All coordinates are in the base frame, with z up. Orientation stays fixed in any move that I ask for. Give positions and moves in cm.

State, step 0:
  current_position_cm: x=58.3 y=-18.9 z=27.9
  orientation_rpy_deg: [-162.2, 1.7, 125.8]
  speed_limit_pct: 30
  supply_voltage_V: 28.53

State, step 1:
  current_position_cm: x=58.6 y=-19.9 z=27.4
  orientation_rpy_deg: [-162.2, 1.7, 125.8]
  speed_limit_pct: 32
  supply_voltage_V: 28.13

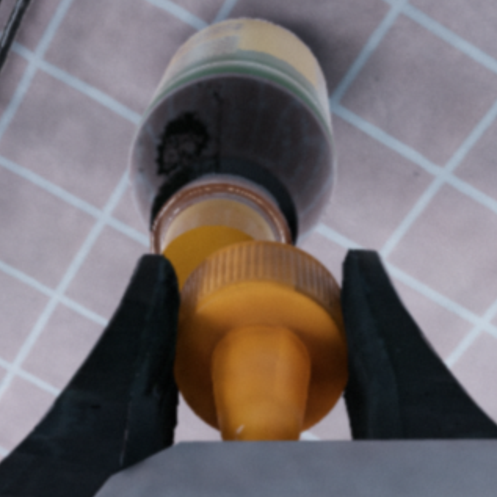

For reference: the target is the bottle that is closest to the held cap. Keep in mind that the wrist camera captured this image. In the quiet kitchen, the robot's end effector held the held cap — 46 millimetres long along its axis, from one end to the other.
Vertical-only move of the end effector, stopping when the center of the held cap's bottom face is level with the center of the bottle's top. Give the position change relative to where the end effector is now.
x=0.0 y=0.0 z=-2.0

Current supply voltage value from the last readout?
28.13 V
